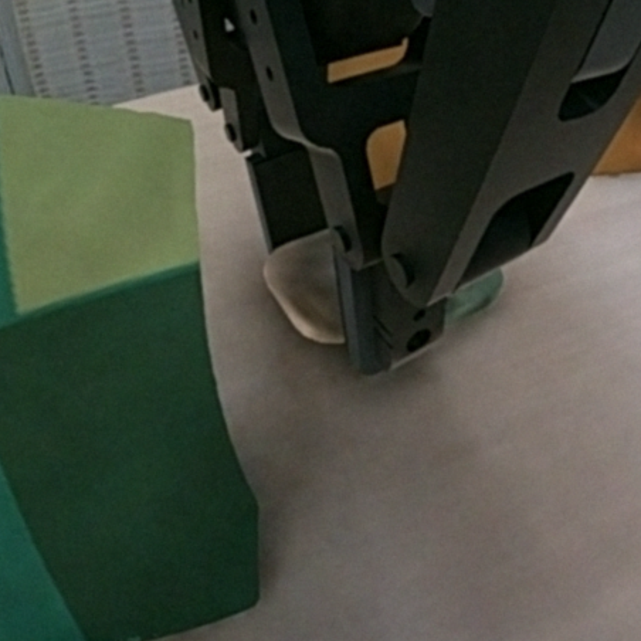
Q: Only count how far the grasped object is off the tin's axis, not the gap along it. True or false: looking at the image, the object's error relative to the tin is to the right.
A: False
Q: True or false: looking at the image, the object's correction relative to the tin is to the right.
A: True
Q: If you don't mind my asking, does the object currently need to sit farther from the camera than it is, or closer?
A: farther
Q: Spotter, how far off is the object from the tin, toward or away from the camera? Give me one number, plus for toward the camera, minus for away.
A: +7.0 mm
